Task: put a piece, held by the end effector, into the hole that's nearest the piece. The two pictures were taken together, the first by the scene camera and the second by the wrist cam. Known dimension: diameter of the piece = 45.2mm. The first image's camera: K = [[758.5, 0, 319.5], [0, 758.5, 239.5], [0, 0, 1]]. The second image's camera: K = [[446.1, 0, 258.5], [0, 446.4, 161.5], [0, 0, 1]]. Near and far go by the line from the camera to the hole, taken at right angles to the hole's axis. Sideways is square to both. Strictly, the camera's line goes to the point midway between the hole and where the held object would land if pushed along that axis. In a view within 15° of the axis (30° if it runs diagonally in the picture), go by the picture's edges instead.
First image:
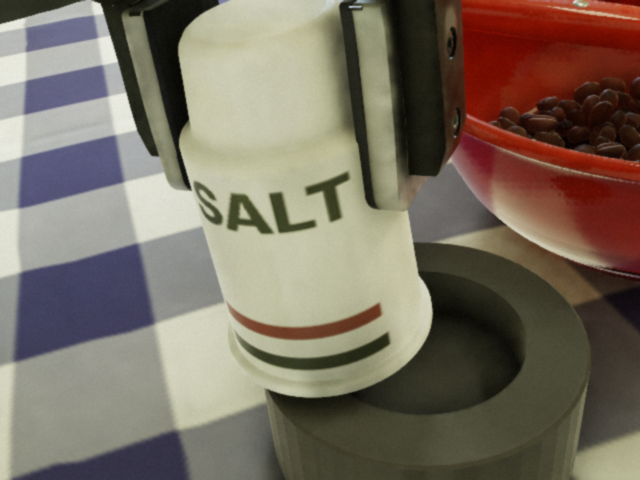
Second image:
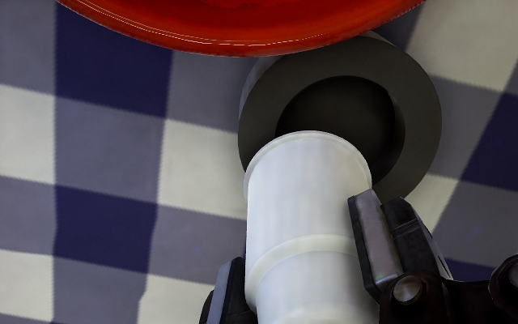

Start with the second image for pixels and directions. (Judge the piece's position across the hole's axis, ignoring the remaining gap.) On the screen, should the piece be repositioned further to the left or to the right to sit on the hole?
It should be repositioned further to the right.
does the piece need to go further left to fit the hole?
no
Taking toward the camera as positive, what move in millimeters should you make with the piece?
11.2 mm
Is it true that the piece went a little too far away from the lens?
Yes
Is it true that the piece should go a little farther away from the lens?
No
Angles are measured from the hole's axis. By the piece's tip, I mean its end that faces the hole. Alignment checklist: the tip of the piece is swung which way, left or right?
right
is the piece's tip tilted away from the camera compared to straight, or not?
no
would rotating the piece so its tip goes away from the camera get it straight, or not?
yes
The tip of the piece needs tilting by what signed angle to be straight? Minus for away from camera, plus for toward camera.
-4°
